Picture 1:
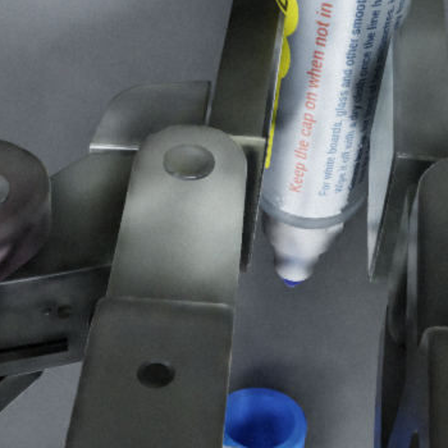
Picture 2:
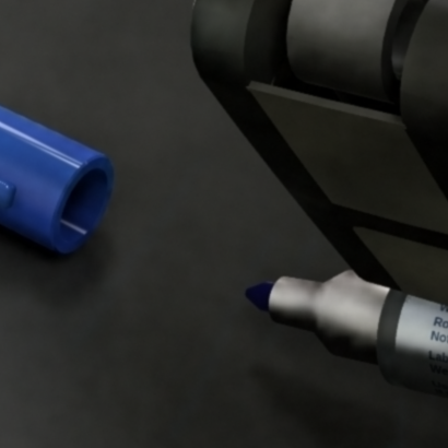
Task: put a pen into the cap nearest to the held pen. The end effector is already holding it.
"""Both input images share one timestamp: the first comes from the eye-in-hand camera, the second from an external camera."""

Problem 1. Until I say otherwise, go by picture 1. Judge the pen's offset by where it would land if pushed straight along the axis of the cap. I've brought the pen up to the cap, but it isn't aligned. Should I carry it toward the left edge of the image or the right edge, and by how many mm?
The left edge, 1.6 mm
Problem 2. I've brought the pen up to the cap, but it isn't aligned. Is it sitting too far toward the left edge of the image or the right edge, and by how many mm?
The right edge, 1.6 mm
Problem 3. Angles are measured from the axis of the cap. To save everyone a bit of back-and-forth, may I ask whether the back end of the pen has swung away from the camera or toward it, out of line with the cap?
Toward
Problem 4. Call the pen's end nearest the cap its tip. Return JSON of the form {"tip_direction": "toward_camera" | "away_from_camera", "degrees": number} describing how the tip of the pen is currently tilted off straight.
{"tip_direction": "away_from_camera", "degrees": 18}
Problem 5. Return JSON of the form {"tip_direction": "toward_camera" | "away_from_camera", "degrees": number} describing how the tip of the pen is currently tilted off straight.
{"tip_direction": "away_from_camera", "degrees": 18}
